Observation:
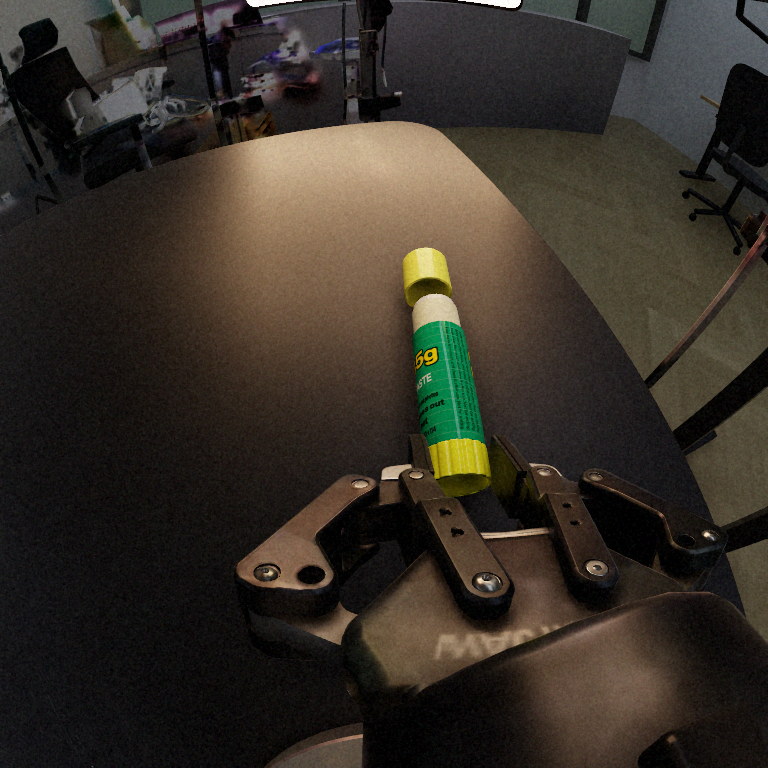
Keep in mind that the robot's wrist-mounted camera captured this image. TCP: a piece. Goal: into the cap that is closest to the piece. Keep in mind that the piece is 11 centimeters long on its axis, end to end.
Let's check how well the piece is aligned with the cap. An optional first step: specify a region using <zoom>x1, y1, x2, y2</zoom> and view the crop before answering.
<zoom>290, 220, 540, 470</zoom>
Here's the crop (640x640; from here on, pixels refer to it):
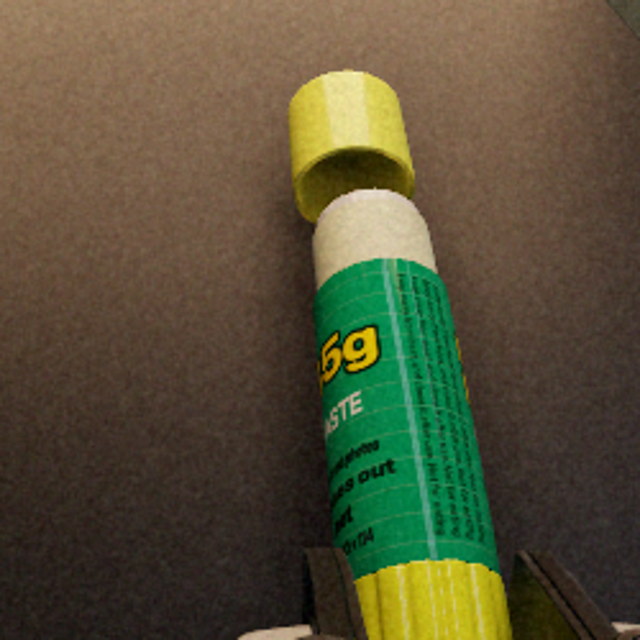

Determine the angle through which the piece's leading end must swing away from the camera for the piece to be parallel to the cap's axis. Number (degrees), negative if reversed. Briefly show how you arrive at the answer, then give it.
If it were straight, the piece would be seen about 48° from end-on
It's seen about 44° from end-on
Its tail end leans 48 - 44 = 4° nearer to the camera, so its leading end points further from the camera
So: -4

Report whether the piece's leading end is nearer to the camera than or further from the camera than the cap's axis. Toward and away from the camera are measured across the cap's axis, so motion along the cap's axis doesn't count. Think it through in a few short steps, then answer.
Leading end at (368, 226), cap at (354, 191)
Gap along the axis ≈ 14.2 mm
Pushed straight in, it lands at (362, 183)
Its miss has a component of 6.6 px nearer to the camera
Scale that way ≈ 2.87 px/mm
Offset = 6.6 / 2.87 = 2.3 mm
So: nearer

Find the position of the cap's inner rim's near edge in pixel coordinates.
(348, 150)

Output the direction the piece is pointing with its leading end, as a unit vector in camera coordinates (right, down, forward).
[-0.03, -0.82, 0.58]

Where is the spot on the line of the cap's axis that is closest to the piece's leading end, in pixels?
(359, 234)

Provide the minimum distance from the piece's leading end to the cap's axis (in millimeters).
3.2 mm
